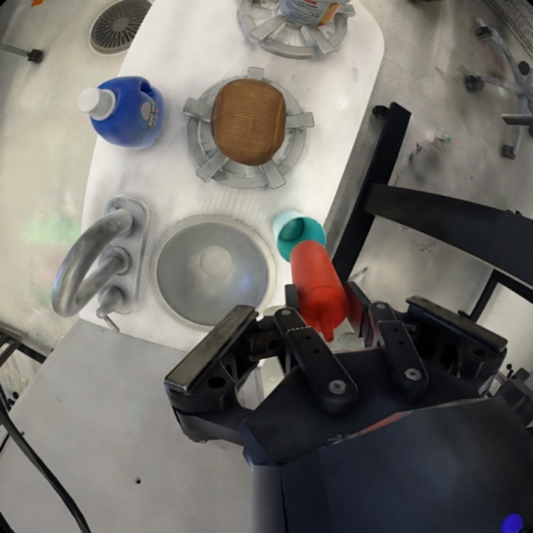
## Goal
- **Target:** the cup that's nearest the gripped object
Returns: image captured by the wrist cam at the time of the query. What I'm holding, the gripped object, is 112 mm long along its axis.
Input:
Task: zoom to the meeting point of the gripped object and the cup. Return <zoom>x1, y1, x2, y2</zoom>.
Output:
<zoom>250, 180, 420, 350</zoom>
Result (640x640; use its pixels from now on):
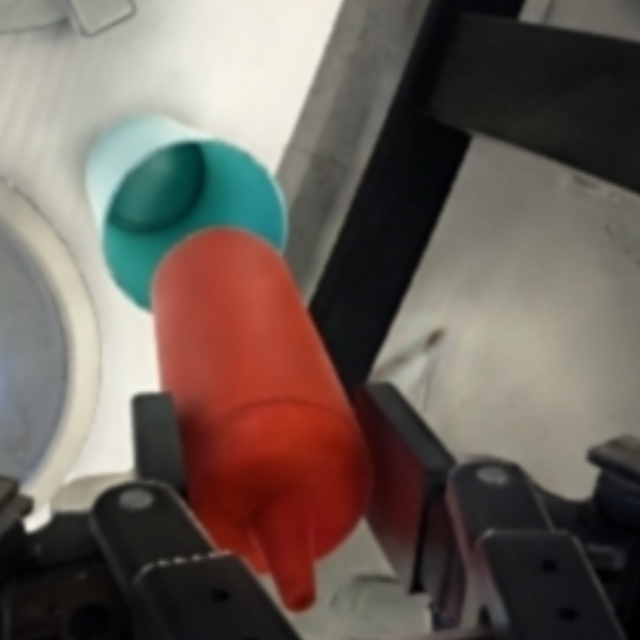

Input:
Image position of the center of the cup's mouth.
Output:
(196, 232)

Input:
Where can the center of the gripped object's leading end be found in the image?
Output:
(220, 291)

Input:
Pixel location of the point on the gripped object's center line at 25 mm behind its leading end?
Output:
(232, 335)

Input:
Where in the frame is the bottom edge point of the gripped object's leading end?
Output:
(216, 353)

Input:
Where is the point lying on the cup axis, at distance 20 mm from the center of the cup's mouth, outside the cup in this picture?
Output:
(216, 256)

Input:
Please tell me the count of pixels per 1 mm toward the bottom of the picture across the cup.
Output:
3.8

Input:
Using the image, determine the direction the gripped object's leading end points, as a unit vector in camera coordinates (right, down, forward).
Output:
[0.04, -0.43, 0.90]

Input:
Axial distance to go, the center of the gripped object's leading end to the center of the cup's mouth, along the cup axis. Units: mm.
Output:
14.1 mm

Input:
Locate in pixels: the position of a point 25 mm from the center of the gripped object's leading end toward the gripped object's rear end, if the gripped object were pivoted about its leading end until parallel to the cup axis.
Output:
(249, 329)

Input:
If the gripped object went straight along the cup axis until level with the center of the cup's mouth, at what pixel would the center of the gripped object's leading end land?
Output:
(206, 272)

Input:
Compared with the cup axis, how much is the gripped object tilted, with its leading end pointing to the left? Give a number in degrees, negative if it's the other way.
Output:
-8

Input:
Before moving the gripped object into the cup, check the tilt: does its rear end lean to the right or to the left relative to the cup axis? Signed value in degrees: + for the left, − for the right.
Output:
8

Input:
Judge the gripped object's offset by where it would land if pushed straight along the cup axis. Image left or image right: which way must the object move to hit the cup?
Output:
Image left

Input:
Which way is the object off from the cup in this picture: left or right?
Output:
right

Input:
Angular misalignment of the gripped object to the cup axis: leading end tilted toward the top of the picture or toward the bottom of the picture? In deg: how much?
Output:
4° up

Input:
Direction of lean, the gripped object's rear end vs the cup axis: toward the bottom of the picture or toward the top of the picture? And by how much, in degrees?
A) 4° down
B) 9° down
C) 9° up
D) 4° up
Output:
A

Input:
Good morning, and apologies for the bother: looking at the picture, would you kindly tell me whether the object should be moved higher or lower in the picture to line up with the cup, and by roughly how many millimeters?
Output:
Higher, by 10.7 mm

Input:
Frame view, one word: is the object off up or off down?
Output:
down

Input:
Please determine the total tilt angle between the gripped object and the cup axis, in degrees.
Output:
9
